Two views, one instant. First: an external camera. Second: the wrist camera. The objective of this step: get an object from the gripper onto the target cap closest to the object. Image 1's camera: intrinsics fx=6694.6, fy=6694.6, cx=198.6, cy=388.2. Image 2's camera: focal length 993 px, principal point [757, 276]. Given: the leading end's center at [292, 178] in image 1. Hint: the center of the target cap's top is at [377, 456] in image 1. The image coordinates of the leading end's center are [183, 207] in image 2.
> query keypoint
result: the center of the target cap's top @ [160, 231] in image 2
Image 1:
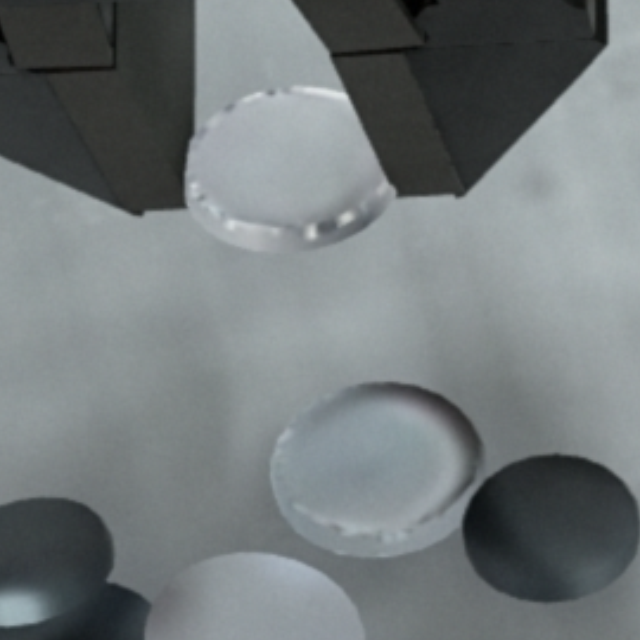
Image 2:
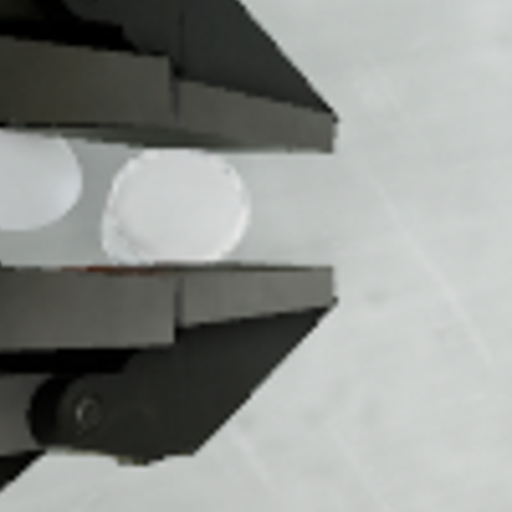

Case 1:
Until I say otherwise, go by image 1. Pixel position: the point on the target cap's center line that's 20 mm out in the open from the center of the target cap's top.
[359, 304]
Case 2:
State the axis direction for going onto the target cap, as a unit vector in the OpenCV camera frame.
[0.10, 0.67, 0.74]
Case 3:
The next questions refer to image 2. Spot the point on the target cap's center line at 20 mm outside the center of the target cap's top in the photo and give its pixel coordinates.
[131, 239]
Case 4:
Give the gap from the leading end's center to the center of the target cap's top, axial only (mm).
26.9
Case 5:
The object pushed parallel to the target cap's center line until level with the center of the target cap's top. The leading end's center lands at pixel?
[213, 200]
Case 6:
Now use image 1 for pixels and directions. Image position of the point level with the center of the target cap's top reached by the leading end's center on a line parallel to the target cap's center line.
[318, 384]
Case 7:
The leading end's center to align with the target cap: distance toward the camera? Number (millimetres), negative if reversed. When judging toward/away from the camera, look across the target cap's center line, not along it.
9.5
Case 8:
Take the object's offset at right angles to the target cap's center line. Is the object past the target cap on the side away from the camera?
Yes
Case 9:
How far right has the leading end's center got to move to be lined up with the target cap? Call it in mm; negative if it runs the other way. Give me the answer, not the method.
4.4
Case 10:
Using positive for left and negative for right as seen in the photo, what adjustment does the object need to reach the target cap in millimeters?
-4.4 mm
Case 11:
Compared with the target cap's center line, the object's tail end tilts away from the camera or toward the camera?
Away
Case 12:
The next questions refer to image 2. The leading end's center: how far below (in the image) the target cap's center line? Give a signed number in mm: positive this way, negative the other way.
-5.5
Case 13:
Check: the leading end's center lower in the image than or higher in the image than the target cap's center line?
Higher
